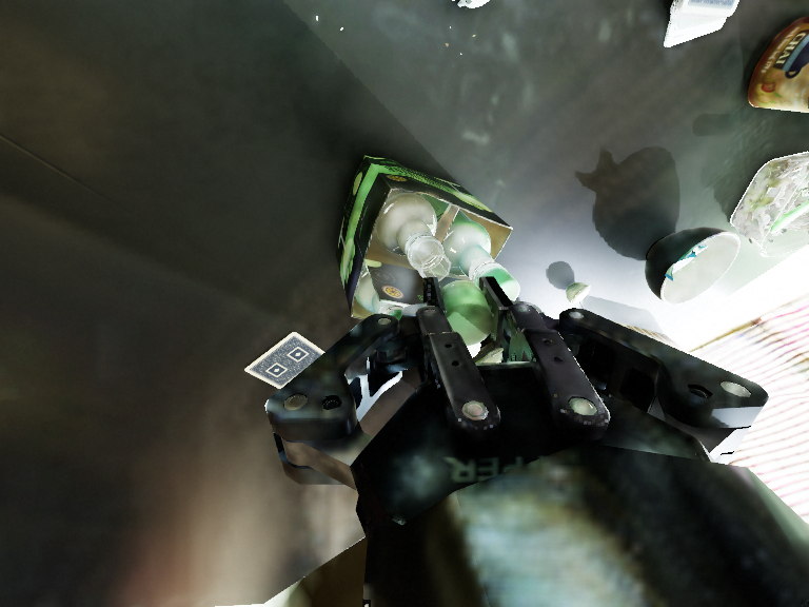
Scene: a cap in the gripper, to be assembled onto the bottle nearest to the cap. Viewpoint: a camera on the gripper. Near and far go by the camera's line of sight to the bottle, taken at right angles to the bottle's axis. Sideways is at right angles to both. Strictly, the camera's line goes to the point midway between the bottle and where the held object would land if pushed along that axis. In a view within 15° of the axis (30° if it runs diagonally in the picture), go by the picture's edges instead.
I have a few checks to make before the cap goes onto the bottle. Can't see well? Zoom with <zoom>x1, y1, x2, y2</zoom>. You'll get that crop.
<zoom>390, 220, 520, 350</zoom>
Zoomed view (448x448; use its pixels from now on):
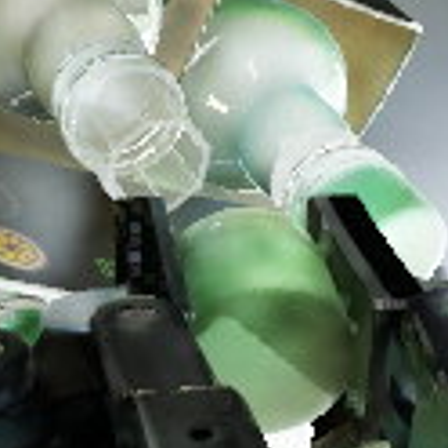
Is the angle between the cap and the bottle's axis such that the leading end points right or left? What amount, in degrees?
right, 9°
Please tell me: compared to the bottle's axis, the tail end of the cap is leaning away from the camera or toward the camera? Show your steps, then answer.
If it were straight, the cap would be seen about 44° from end-on
It's seen about 32° from end-on
Its tail end leans 44 - 32 = 12° toward the camera, so its leading end points away from the camera
=> toward
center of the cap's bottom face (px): (238, 280)
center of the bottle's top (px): (158, 168)
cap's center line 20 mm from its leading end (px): (262, 355)
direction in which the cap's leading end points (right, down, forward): [-0.01, -0.52, 0.86]
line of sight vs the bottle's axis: 37°
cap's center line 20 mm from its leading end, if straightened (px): (295, 363)
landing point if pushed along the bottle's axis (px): (155, 157)
